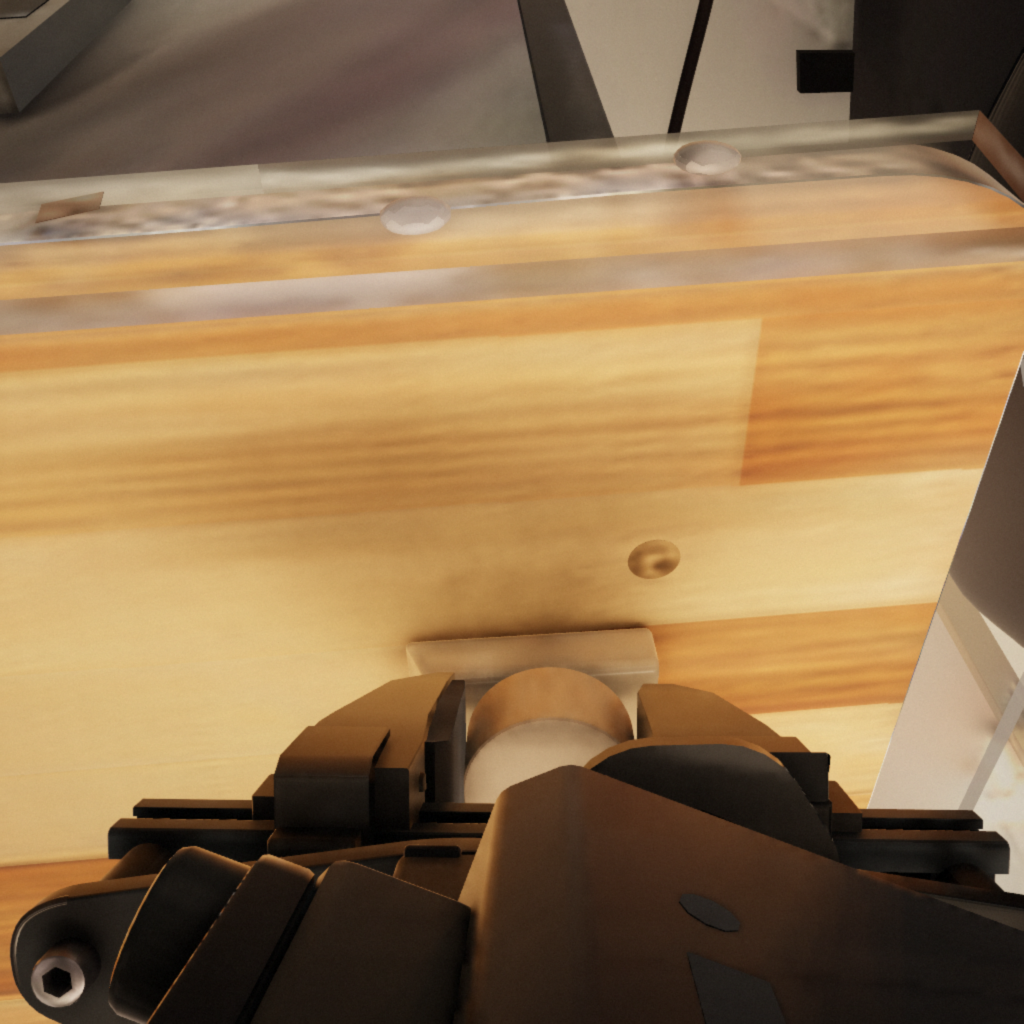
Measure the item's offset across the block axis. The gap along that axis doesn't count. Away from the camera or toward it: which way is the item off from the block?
toward
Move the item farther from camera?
Yes
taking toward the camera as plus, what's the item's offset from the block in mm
+7 mm
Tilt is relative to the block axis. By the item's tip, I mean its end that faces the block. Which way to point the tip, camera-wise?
Toward the camera.
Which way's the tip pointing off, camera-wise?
Away from the camera.
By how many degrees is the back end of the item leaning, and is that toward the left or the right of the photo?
3°, toward the left.
